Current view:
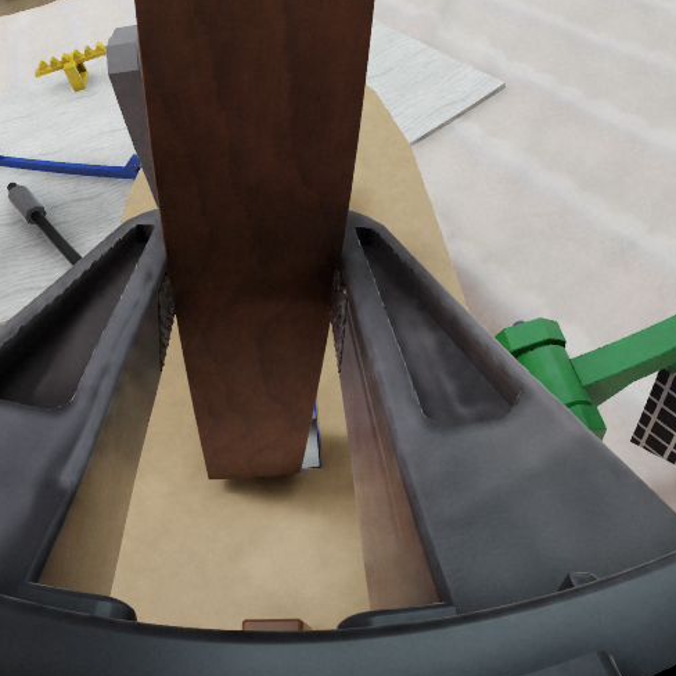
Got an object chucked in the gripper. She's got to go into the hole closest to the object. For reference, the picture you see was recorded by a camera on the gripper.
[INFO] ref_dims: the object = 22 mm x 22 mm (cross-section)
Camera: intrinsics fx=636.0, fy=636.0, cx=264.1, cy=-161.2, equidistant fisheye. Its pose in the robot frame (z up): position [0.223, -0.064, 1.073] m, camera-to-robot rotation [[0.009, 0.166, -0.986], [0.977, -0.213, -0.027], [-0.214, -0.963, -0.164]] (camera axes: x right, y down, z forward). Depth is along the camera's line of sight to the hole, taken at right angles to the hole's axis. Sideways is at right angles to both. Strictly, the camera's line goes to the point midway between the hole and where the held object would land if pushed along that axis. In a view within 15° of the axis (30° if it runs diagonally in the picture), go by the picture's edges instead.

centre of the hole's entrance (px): (271, 423)
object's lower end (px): (250, 442)
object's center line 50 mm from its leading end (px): (249, 366)
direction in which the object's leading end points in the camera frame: [-0.01, 0.96, 0.29]
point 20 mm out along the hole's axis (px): (254, 390)
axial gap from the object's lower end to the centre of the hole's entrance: 4 mm
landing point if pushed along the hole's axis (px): (254, 448)

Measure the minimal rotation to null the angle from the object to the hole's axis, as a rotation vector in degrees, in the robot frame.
[13, -7, 0]

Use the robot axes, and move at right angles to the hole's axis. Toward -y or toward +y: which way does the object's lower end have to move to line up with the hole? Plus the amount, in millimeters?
+y, 5 mm

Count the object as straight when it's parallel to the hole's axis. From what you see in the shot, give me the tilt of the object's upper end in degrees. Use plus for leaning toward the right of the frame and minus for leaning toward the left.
9°

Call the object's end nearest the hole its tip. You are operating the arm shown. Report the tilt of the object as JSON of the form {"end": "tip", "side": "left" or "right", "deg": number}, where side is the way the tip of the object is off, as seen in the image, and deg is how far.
{"end": "tip", "side": "left", "deg": 9}

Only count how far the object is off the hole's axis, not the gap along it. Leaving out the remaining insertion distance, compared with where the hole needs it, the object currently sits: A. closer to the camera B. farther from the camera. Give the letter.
A

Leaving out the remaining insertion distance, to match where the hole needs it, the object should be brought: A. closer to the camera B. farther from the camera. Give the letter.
B

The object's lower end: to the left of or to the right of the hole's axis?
left

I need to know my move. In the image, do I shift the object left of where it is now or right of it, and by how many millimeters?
Right of it, 7 mm

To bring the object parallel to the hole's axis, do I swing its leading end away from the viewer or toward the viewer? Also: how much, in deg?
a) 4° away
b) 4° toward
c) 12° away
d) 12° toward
d

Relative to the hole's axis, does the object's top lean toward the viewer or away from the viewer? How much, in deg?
toward, 12°

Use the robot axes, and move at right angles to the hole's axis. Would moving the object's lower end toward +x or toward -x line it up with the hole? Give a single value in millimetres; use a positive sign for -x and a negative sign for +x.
+8

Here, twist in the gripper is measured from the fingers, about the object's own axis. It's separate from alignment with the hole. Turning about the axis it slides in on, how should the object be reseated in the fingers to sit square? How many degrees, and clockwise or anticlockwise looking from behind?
7 degrees clockwise

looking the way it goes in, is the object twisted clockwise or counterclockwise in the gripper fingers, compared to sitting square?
counterclockwise

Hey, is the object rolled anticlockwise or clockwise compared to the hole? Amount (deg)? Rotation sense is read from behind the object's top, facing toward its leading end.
anticlockwise, 5°

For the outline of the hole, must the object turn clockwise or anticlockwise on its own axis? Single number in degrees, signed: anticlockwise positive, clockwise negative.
-5
